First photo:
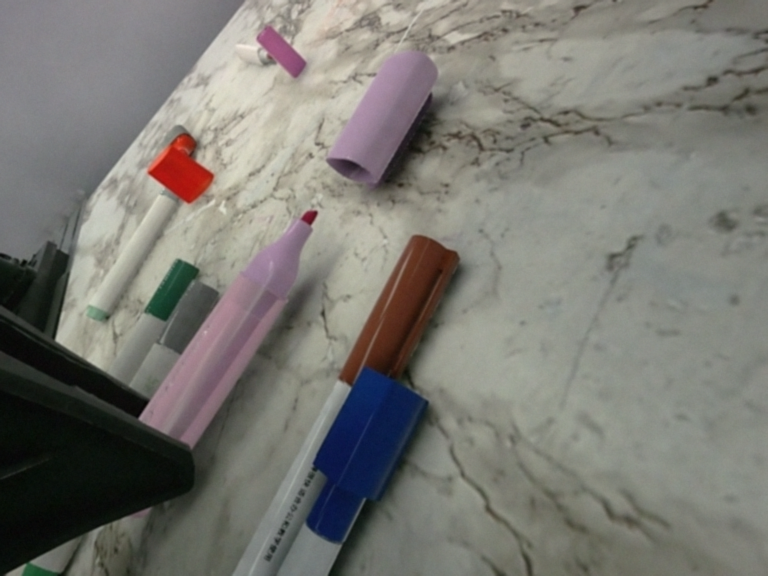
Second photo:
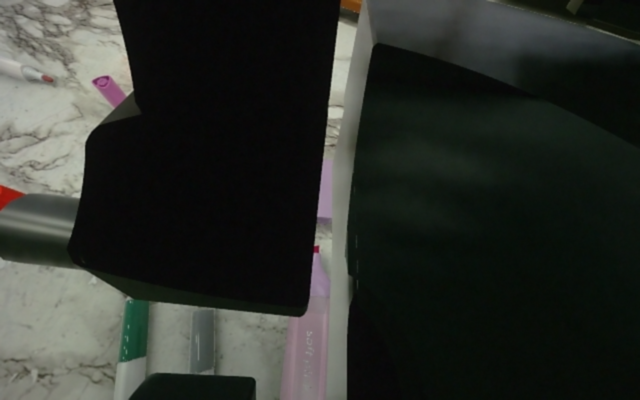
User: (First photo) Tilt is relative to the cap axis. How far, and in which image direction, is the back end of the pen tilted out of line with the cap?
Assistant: 3° to the left

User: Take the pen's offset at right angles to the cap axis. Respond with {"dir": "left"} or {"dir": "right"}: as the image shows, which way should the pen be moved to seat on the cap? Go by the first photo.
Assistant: {"dir": "right"}

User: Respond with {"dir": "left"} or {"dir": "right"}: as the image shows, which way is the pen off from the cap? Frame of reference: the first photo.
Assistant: {"dir": "left"}

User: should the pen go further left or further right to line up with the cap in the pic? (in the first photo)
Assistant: further right

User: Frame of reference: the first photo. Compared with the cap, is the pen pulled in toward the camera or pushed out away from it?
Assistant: Pushed out

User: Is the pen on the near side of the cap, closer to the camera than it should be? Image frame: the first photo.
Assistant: No
